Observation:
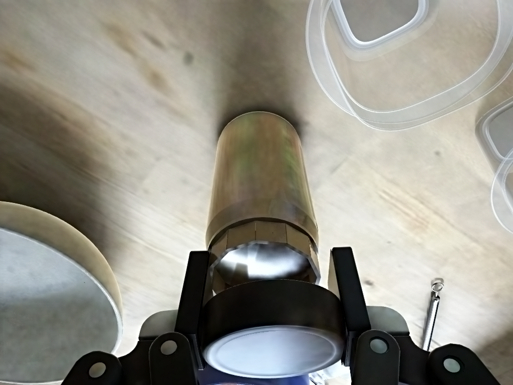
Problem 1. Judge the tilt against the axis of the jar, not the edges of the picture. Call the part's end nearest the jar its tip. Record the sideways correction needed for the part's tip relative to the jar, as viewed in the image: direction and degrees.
Right, 1.7°
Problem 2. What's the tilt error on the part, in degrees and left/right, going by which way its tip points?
1.7° left
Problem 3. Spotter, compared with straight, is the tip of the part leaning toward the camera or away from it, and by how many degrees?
Toward the camera, 11.8°
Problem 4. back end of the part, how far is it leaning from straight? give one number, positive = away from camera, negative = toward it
+11.8°
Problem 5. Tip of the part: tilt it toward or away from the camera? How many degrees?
Away, 11.8°
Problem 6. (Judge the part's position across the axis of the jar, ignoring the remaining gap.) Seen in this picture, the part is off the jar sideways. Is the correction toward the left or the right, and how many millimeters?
Toward the left, 3.1 mm
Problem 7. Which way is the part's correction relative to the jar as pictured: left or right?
Left
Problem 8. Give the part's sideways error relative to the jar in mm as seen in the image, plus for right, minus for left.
+3.1 mm
